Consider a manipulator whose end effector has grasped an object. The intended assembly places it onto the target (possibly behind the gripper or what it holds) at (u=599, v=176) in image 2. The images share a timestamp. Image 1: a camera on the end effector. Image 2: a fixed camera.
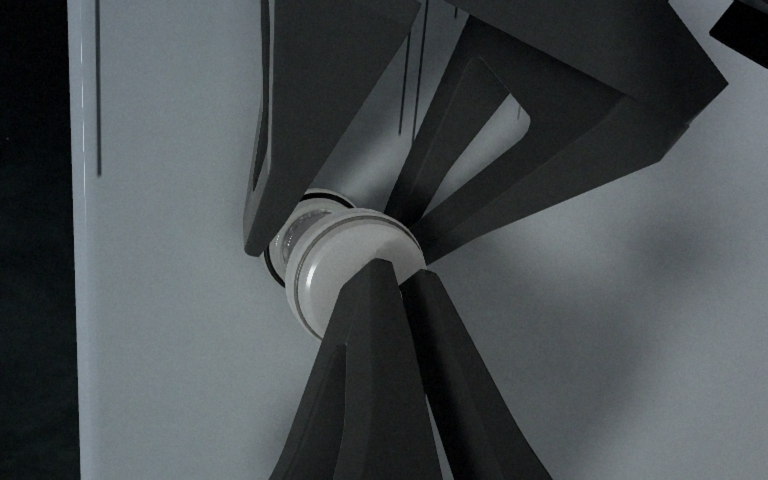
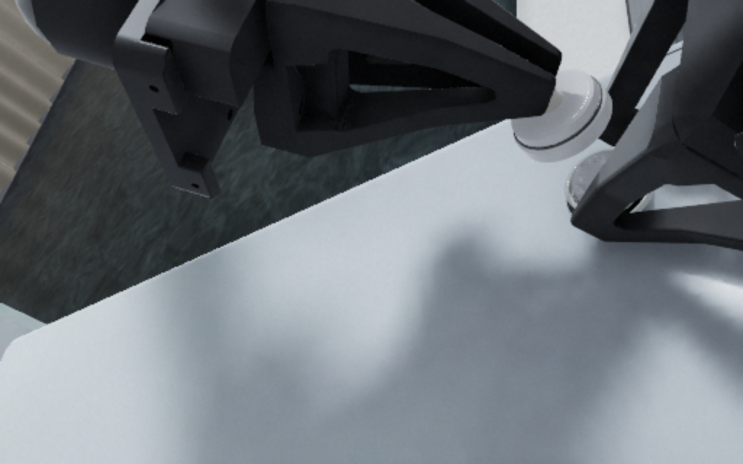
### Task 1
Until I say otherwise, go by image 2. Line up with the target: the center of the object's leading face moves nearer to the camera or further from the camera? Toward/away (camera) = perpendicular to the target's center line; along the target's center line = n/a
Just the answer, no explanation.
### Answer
nearer
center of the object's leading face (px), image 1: (353, 275)
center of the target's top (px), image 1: (324, 250)
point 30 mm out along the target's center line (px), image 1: (366, 286)
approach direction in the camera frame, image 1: [-0.38, -0.24, 0.89]
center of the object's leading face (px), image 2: (565, 123)
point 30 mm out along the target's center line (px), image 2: (555, 120)
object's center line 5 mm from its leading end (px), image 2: (557, 113)
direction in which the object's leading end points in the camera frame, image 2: [0.61, 0.53, 0.59]
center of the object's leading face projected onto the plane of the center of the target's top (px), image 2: (602, 171)
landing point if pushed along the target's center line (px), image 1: (318, 246)
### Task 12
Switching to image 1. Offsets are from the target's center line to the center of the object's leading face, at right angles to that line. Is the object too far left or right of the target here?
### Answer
left
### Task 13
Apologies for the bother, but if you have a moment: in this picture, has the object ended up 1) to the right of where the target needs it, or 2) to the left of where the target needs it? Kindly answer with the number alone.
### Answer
2
